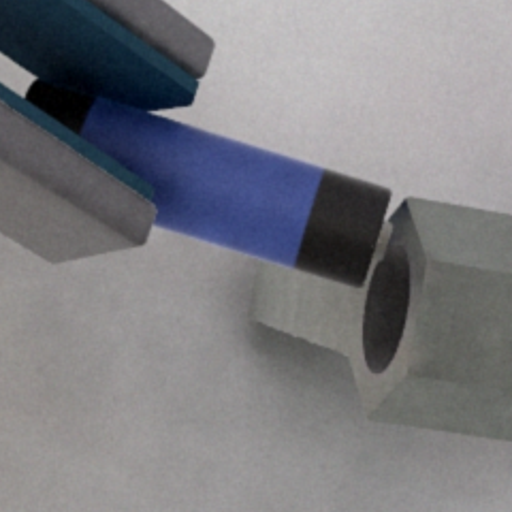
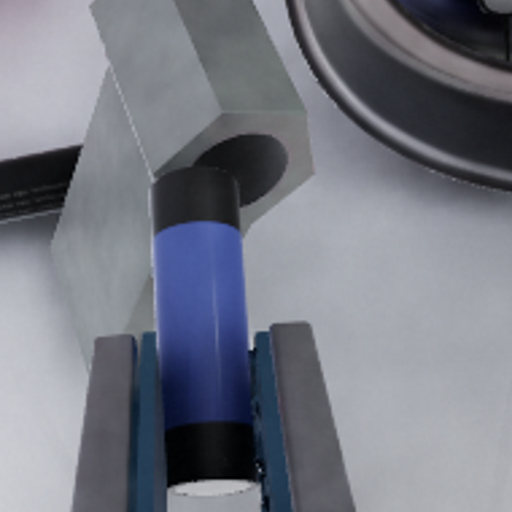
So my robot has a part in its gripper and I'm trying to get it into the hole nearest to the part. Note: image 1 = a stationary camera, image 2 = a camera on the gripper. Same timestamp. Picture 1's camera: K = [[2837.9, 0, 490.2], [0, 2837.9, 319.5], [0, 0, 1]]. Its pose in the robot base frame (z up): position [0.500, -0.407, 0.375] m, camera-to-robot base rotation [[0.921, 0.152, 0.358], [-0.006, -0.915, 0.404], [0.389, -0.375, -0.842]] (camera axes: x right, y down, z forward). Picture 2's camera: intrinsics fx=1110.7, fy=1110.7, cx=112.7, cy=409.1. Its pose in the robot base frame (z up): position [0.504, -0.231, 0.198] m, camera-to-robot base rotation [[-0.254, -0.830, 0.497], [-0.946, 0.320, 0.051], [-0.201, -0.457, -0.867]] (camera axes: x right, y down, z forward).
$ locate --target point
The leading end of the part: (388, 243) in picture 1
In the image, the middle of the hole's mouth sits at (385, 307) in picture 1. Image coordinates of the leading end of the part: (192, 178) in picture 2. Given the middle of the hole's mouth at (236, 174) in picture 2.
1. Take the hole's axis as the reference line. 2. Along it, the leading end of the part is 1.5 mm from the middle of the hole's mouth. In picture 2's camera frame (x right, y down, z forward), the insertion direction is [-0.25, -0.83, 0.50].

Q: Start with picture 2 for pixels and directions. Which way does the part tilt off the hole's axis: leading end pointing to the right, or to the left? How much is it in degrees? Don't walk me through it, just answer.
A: Right, 17 degrees

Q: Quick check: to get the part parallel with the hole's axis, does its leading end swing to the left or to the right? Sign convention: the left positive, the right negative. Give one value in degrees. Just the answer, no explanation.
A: 17

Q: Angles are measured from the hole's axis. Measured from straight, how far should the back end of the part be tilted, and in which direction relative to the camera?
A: 11°, toward the camera

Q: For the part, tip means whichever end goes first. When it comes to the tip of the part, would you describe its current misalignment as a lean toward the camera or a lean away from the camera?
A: Toward

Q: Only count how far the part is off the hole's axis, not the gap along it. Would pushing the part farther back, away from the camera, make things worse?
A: No
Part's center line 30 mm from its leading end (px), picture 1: (169, 175)
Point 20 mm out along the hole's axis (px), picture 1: (241, 284)
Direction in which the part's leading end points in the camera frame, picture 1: [0.95, 0.30, 0.04]
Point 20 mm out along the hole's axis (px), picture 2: (276, 268)
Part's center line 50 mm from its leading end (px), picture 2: (212, 486)
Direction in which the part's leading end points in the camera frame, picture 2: [-0.04, -0.96, 0.26]
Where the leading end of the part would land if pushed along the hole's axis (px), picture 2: (189, 171)
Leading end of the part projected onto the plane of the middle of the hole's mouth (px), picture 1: (398, 244)
